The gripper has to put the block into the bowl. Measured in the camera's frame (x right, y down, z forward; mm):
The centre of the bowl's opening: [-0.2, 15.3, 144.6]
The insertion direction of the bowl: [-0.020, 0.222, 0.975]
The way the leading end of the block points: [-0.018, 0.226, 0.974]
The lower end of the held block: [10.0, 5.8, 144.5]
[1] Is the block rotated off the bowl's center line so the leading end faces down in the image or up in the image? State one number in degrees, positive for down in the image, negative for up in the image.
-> 0

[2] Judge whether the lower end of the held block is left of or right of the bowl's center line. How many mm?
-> right, 10.2 mm

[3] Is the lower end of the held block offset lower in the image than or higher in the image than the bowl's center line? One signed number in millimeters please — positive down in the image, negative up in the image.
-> -9.3
